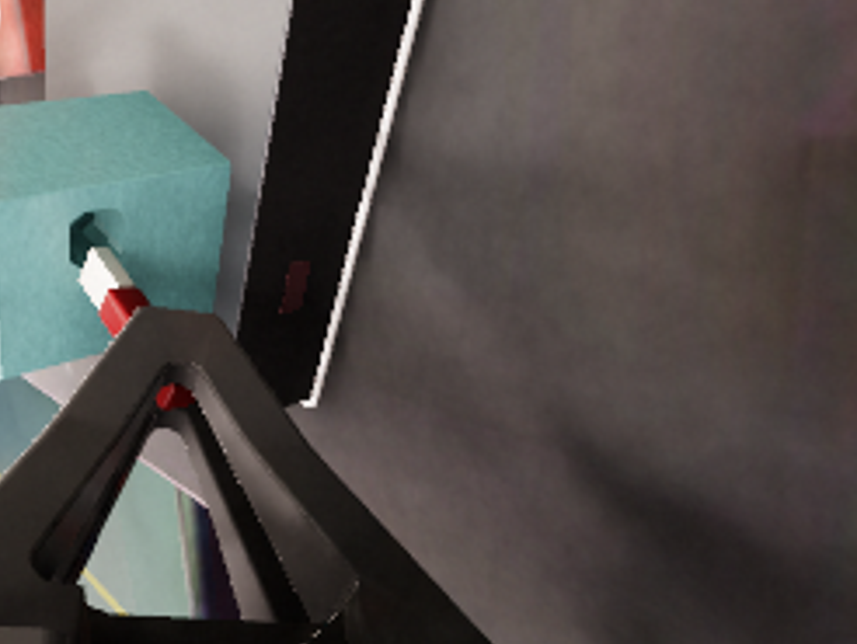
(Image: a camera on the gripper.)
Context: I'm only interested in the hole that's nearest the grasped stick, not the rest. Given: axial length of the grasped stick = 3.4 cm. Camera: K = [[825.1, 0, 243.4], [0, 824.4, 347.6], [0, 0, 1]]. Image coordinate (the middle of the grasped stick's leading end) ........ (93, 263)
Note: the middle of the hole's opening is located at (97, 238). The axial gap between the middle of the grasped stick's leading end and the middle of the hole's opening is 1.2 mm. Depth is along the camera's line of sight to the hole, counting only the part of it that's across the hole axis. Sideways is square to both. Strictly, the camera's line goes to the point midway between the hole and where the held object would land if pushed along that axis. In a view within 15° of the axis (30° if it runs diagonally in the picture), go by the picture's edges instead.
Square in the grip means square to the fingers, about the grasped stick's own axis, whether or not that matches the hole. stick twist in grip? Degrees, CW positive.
+14°
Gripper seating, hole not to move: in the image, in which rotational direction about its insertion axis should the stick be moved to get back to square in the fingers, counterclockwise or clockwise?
Counterclockwise
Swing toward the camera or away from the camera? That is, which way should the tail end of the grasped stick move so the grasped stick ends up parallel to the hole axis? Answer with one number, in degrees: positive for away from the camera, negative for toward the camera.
-9
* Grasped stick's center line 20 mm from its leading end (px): (144, 338)
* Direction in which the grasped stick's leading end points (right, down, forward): [-0.53, -0.69, 0.49]
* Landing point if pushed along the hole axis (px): (90, 260)
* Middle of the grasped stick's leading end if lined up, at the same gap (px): (99, 242)
